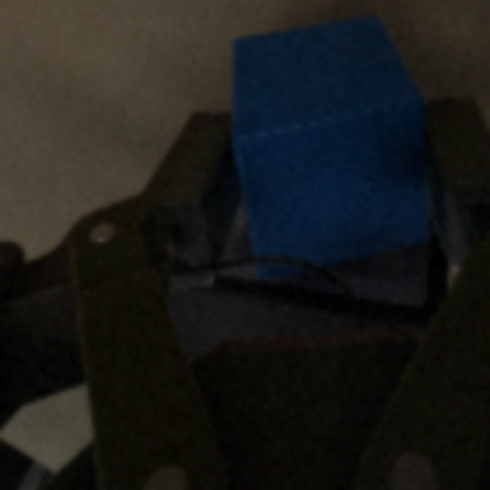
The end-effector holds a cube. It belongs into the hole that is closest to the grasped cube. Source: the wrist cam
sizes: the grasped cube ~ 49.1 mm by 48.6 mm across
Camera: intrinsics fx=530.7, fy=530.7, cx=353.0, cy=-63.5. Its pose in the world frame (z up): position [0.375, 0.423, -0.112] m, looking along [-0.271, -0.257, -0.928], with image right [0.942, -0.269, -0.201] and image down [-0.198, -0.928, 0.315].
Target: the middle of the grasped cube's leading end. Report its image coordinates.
(332, 196)
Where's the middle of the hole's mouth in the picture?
(334, 199)
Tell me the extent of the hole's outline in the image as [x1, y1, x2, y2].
[229, 140, 418, 282]
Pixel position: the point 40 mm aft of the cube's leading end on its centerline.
(320, 91)
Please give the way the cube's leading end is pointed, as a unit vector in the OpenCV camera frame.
[0.07, 0.94, 0.34]
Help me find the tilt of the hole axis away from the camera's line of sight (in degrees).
46°
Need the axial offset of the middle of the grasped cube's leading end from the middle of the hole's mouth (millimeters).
3.4 mm
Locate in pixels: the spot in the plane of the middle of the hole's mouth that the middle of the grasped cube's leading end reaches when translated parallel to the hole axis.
(332, 204)
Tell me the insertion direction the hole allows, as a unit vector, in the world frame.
[-0.23, -0.97, 0.00]
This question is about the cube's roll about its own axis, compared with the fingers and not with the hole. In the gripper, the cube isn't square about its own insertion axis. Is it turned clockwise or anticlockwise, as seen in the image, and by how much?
anticlockwise, 10°
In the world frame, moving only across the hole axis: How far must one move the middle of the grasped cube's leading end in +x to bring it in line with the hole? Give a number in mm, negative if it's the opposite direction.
0.0
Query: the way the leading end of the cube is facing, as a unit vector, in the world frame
[-0.21, -0.98, -0.04]
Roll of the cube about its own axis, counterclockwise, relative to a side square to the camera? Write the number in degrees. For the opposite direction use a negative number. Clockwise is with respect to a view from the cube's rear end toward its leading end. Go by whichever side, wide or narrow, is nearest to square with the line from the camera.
5
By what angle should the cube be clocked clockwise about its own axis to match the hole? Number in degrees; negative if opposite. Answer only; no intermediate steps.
23
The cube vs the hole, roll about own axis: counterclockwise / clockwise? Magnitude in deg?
counterclockwise, 23°
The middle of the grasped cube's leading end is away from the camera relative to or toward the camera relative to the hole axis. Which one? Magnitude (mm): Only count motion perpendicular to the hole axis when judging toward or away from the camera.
toward, 2.0 mm
